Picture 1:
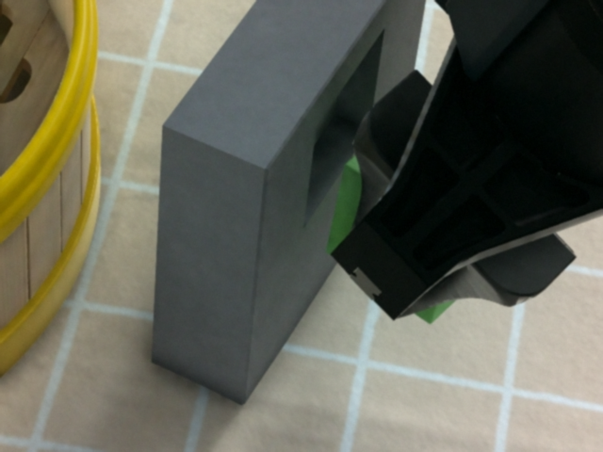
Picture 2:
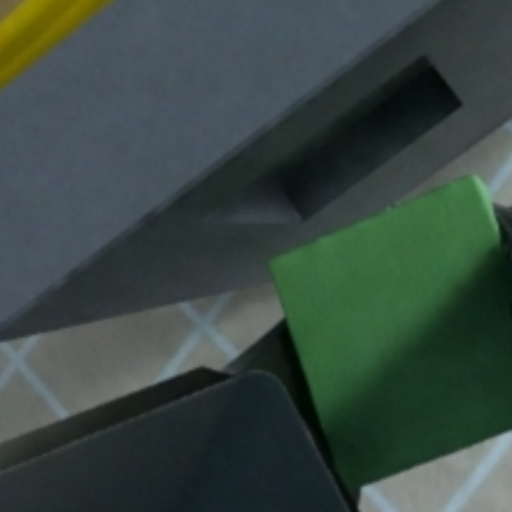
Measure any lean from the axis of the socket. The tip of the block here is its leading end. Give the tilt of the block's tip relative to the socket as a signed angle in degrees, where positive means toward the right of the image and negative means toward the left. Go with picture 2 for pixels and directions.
+12°
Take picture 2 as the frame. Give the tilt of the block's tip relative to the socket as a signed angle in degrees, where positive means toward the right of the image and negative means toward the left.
+12°
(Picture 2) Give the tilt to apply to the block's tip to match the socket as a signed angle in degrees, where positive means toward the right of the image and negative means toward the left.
-12°
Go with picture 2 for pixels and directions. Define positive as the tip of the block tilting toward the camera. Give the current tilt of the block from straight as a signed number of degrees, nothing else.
4
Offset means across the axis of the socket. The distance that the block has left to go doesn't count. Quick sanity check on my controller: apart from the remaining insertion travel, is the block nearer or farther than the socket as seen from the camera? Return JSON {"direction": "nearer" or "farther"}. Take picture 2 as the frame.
{"direction": "farther"}
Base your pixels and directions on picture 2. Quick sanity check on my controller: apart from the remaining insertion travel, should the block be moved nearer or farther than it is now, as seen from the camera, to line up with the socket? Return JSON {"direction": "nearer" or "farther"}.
{"direction": "nearer"}
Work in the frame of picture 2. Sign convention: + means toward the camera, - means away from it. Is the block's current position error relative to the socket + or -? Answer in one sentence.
The error is -.
